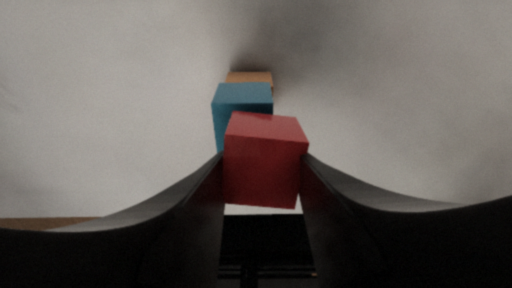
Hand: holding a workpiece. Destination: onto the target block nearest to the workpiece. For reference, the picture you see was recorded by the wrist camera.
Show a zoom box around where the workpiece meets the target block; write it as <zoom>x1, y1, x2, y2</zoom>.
<zoom>160, 60, 340, 240</zoom>
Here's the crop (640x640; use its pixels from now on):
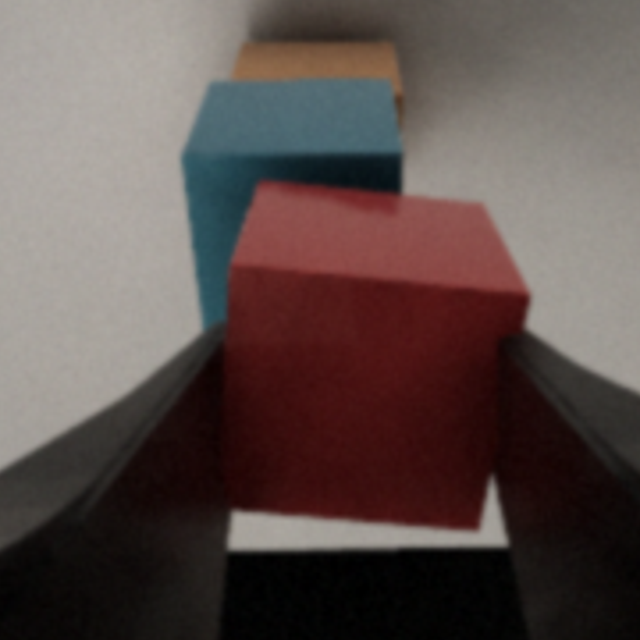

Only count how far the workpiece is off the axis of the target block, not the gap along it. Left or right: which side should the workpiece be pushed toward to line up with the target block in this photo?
left

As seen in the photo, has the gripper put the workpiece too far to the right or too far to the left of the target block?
It has put it too far to the right.

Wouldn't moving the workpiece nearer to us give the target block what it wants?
Yes

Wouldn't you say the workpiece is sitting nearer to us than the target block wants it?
No

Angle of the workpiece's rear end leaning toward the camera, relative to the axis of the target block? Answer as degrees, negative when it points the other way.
10

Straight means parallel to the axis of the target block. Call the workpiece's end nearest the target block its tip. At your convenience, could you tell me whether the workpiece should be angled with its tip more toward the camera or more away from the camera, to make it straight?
Toward

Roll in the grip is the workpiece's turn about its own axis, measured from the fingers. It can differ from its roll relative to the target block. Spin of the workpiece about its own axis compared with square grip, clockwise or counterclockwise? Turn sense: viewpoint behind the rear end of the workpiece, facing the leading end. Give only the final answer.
Clockwise

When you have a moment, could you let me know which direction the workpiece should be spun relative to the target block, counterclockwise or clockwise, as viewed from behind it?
Counterclockwise

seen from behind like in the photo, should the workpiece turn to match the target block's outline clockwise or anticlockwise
anticlockwise
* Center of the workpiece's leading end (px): (359, 294)
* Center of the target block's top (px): (296, 250)
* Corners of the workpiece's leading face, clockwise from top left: (258, 179), (484, 202), (448, 396), (245, 377)
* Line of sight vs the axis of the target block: 31°
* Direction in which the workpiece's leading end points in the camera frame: [0.00, -0.41, 0.91]
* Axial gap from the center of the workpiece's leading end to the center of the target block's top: 9 mm
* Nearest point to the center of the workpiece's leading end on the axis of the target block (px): (294, 276)
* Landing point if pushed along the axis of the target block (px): (358, 267)
